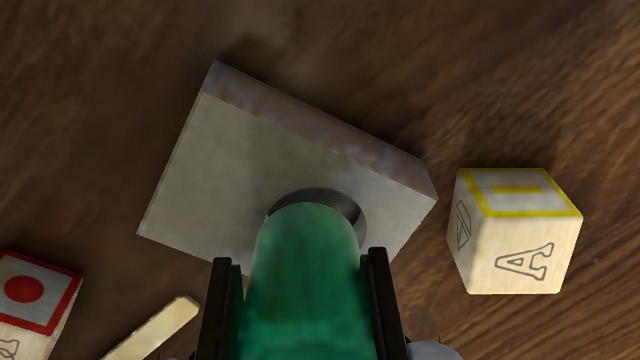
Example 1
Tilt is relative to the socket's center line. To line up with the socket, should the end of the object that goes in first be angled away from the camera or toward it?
toward
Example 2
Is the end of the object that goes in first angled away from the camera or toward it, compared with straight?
away
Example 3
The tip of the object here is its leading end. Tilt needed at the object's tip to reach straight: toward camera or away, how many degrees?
Toward, 9°
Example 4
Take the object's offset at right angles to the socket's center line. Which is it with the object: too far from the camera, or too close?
Too far from the camera, 1.5 mm.
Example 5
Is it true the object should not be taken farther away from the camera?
Yes
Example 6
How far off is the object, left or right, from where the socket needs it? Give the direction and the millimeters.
2.6 mm left
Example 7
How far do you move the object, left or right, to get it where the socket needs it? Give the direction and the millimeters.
2.6 mm right
